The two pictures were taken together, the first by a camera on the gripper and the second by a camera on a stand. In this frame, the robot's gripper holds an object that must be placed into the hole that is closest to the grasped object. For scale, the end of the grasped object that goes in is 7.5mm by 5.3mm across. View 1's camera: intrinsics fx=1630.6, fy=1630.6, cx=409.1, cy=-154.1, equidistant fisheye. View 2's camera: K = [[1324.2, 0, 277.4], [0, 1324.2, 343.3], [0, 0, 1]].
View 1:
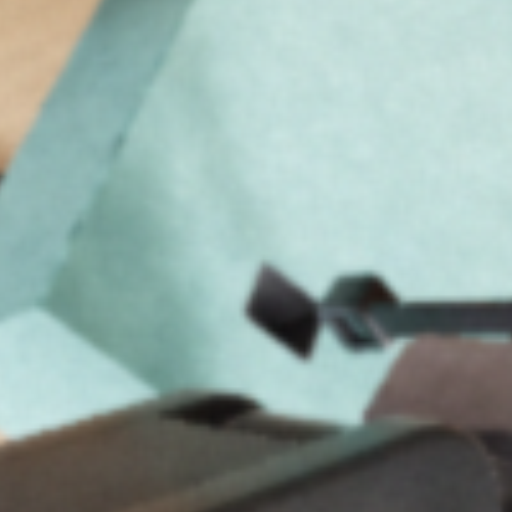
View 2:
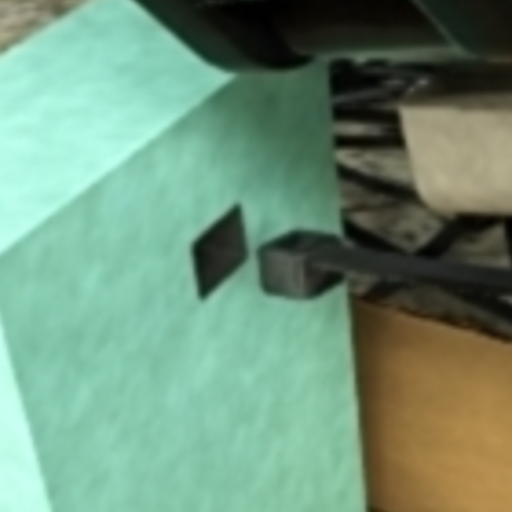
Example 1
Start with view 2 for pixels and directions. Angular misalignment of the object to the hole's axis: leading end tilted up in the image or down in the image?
down
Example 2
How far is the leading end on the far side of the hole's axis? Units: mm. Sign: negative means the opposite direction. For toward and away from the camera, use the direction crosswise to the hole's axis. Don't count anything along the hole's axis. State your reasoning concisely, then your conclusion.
View 2: leading end at (275, 259), hole at (220, 251)
View 1: leading end at (338, 314), hole at (286, 312)
Let g be the gap along the axis, d the offset away from view 2's camera, and s the offset downward in view 2
s ≈ -0.5 mm
In view 2 it looks 5.9 mm out along the axis: 0.85 g + 0.52 d = 5.9
In view 1 it looks 2.1 mm across the axis (down is positive): -1.0 d - 0.07 s = 2.1
Solving: g = 8.2 mm, d = -2.1 mm
Final answer: -2.1
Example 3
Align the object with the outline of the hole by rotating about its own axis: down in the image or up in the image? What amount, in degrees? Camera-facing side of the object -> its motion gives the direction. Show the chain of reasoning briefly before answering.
Across its leading end, its midline runs from (271, 236) to (279, 282)
Matched to the hole, that would run from (269, 238) to (281, 280)
So it's rolled about 9° up in the image
Final answer: 9° down
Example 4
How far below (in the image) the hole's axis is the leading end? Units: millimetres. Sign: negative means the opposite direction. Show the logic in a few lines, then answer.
Leading end at (275, 259), hole at (220, 251)
Gap along the axis ≈ 8.2 mm
Pushed straight in, it lands at (211, 245)
Its miss has a component of 4.6 px up in the image
Scale that way ≈ 9.14 px/mm
Offset = 4.6 / 9.14 = 0.5 mm
Final answer: -0.5
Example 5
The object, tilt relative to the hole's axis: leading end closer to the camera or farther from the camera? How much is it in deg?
14° farther
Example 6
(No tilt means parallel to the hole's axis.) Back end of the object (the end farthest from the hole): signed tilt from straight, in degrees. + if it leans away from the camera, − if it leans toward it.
-14°
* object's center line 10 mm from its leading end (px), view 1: (405, 315)
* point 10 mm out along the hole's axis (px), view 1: (345, 290)
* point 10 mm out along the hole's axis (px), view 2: (298, 269)
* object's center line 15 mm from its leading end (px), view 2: (386, 274)
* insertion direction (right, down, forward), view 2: [-0.85, -0.23, 0.47]
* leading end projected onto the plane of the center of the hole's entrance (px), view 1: (290, 330)
